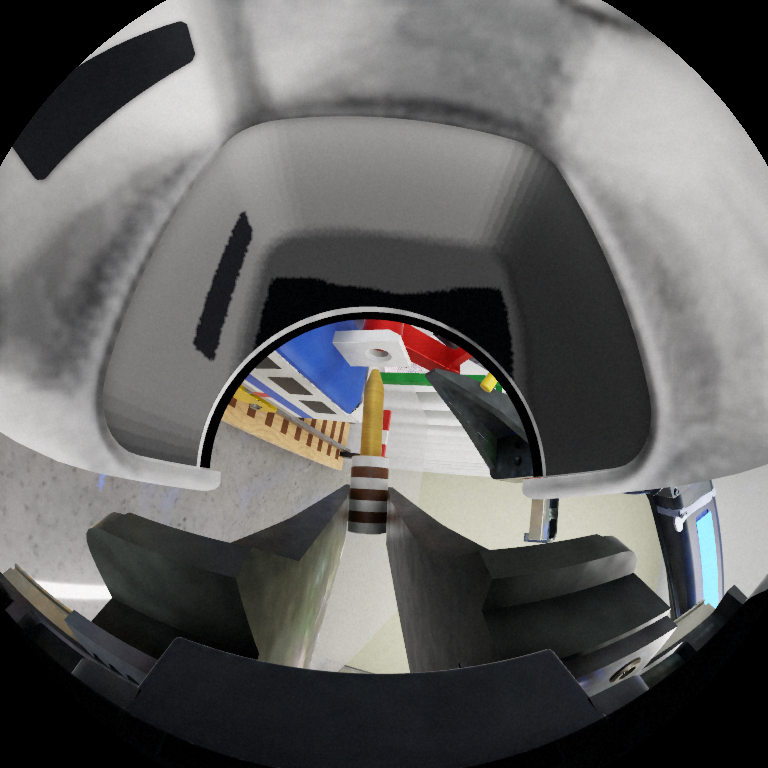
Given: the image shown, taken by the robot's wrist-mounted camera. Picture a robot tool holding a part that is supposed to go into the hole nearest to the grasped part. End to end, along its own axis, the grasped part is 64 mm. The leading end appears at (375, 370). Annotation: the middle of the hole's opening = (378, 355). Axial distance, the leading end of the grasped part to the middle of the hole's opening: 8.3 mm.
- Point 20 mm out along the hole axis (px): (369, 398)
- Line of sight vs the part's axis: 66°
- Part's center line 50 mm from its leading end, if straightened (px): (350, 494)
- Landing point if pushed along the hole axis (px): (379, 352)
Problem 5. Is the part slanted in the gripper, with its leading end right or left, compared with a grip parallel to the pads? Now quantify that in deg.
0°
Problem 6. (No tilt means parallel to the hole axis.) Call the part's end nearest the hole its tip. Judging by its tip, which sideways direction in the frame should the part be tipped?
Right
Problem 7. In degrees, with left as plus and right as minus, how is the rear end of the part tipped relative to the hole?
-8°
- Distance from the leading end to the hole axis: 2.1 mm
